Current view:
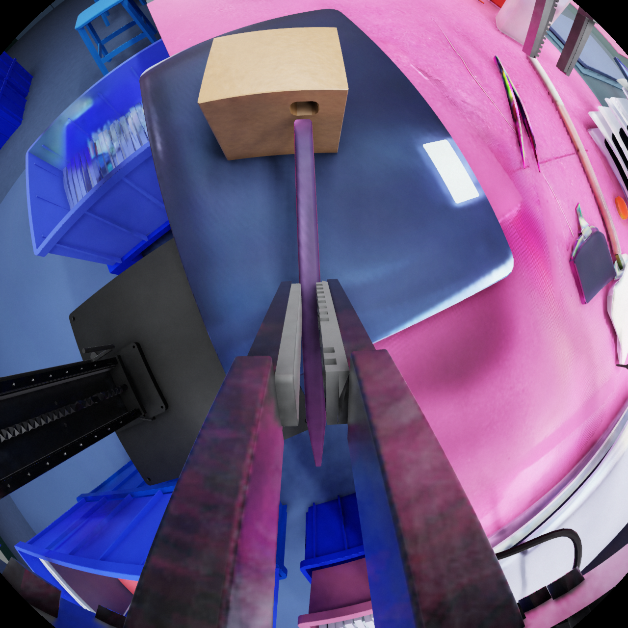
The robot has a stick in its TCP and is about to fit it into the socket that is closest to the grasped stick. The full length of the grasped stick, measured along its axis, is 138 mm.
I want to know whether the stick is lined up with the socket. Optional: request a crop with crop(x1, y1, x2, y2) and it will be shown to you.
crop(230, 80, 340, 190)
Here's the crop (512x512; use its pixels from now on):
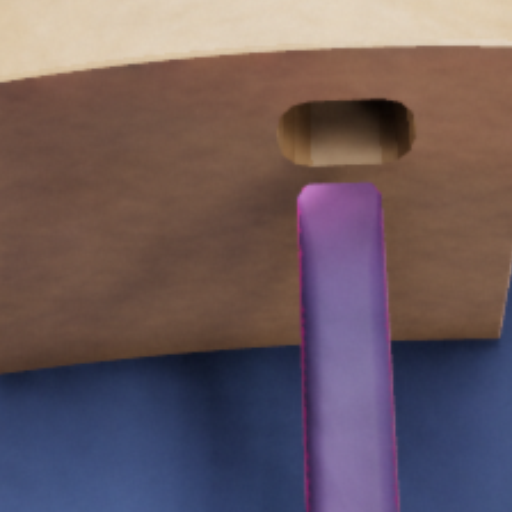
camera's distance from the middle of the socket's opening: 12.5 cm
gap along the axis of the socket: 5.1 mm

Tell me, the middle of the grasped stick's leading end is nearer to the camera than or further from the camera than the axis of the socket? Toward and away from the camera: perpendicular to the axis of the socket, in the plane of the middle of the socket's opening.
further

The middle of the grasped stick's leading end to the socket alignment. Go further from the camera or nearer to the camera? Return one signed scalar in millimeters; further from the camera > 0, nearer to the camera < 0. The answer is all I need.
-1.8
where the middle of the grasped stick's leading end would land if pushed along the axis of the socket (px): (337, 146)
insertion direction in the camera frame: [-0.05, -1.00, 0.01]
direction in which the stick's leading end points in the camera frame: [-0.05, -1.00, -0.02]

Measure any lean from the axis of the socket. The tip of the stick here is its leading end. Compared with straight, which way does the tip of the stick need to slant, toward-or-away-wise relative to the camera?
Away from the camera

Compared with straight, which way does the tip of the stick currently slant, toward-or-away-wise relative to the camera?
Toward the camera
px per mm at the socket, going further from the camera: 7.0

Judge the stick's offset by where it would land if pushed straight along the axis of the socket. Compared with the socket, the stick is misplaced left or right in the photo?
Left

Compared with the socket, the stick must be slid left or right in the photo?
Right
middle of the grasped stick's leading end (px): (339, 185)
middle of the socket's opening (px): (346, 133)
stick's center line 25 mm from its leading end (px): (349, 420)
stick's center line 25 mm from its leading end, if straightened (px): (350, 416)
